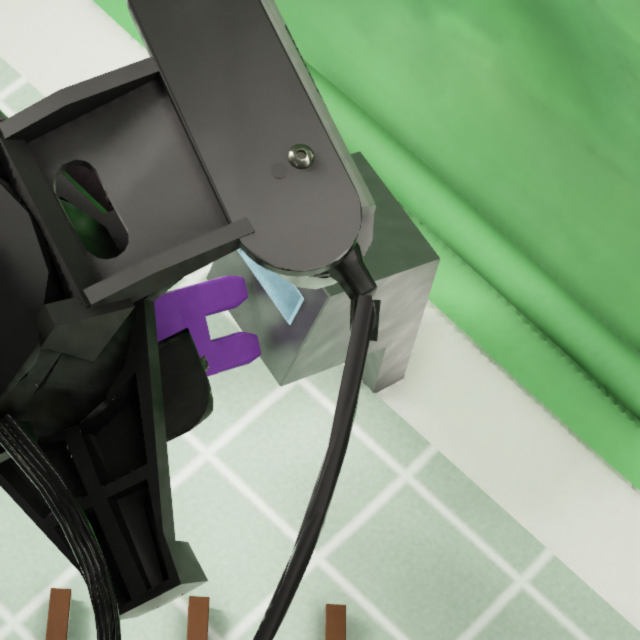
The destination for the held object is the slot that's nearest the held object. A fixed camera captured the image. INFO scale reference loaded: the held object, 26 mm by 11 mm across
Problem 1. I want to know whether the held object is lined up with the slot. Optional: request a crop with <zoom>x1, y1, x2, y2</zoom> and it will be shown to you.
<zoom>50, 190, 350, 490</zoom>
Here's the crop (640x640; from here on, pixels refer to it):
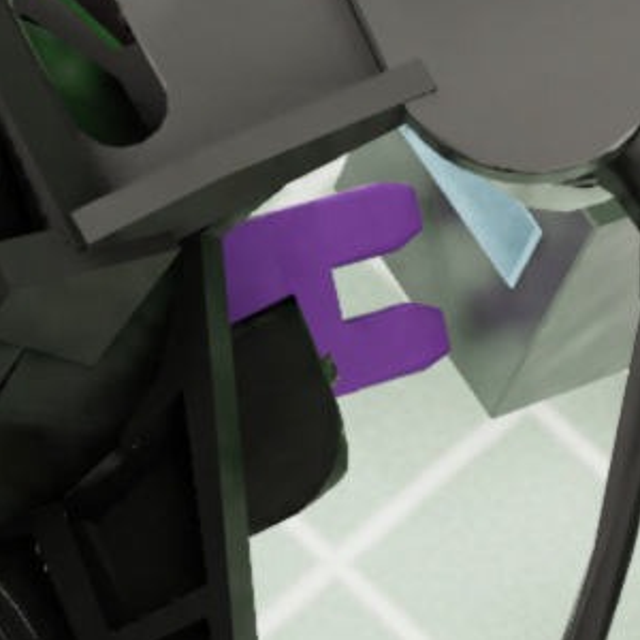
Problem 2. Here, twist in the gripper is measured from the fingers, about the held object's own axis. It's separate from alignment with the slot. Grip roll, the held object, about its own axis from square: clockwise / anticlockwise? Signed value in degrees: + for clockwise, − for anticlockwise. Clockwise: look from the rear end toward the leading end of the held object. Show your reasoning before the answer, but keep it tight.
Across its leading end, its midline runs from [408, 182] to [447, 354]
Square in the fingers, that would run from [390, 191] to [464, 347]
So it's rolled about 21° clockwise
Answer: 21
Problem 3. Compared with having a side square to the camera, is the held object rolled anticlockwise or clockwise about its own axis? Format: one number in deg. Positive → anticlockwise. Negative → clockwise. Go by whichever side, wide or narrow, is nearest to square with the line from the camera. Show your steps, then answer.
Across its leading end, its midline runs from [408, 182] to [447, 354]
Square to the camera, that would run from [403, 183] to [452, 354]
So it's rolled about 6° clockwise
Answer: -6
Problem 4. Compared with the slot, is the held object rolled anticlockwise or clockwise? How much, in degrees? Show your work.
Across its leading end, its midline runs from [408, 182] to [447, 354]
Matched to the slot, that would run from [382, 202] to [473, 336]
So it's rolled about 35° clockwise
Answer: Clockwise, 35°
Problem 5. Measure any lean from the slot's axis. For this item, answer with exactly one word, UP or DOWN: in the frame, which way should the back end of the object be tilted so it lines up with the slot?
DOWN
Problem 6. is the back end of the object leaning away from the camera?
no
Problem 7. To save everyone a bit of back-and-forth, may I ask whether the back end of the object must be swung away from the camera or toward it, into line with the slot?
Away
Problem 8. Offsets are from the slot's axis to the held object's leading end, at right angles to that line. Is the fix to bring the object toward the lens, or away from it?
Toward the lens, 13.5 mm.
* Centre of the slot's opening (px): [468, 177]
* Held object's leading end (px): [427, 268]
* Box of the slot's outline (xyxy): [403, 75, 536, 280]
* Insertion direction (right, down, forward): [0.78, -0.28, 0.56]
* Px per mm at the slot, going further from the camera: 4.2
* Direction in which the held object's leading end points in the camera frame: [0.76, -0.23, 0.61]
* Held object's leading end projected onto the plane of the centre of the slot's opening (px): [439, 264]
